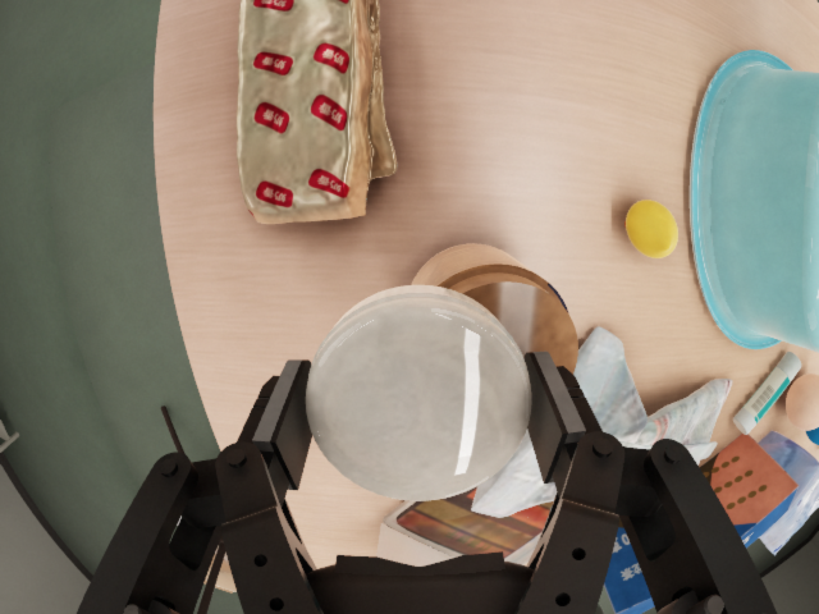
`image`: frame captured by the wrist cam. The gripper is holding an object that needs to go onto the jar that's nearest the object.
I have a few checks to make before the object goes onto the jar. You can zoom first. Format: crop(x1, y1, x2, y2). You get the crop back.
crop(120, 80, 580, 540)
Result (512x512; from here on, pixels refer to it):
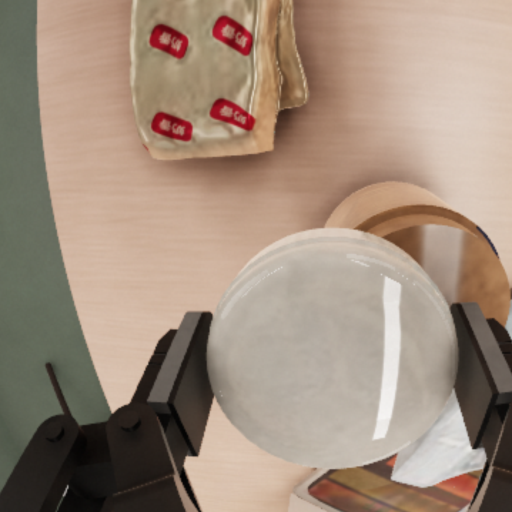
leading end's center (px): x=332, y=339
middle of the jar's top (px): x=423, y=317
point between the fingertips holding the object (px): x=332, y=331
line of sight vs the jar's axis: 31°
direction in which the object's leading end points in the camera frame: [0.02, -0.22, 0.98]
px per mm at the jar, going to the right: 3.1
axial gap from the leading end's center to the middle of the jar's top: 5.3 mm
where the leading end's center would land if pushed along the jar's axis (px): x=332, y=331
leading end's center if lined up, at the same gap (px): x=427, y=325
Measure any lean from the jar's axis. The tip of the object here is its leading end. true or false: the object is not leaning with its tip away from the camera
false
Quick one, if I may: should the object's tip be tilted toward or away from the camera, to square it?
Toward
